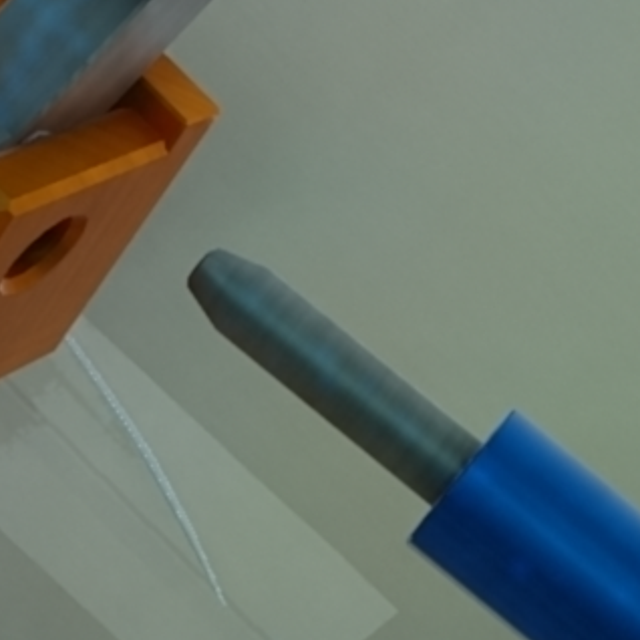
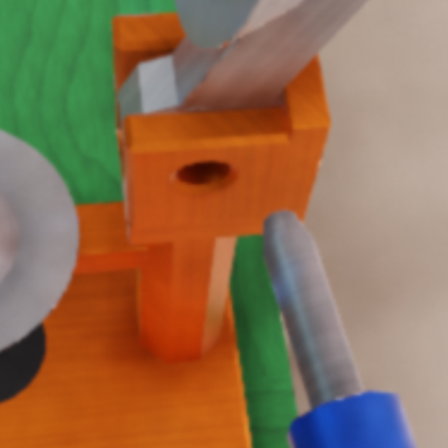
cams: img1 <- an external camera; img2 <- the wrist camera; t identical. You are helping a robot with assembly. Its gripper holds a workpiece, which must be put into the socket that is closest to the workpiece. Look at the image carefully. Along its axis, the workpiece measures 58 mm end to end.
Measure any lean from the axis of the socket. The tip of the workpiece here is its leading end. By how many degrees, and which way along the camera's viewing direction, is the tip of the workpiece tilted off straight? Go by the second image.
2° away from the camera
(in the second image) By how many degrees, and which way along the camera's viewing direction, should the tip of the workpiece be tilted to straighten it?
2° toward the camera
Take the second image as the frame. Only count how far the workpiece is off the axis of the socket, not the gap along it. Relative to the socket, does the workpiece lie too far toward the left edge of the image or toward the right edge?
It lies too far toward the right edge.
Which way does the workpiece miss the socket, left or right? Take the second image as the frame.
right
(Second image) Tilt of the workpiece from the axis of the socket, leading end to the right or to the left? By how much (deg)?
Left, 7°
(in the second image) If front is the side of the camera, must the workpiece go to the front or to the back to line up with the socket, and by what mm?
To the back, 3 mm.
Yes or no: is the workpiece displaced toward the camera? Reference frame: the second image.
Yes
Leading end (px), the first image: (200, 264)
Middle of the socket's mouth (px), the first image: (43, 253)
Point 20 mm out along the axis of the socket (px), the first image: (233, 452)
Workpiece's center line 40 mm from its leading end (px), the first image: (625, 612)
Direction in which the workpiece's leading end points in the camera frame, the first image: [-0.78, -0.63, 0.06]
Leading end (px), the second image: (278, 216)
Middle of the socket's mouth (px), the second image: (203, 176)
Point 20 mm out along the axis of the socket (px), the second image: (227, 335)
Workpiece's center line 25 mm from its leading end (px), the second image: (343, 418)
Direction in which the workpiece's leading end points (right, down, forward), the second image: [-0.31, -0.88, 0.37]
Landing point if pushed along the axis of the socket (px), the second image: (268, 157)
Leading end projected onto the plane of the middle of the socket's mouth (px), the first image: (129, 191)
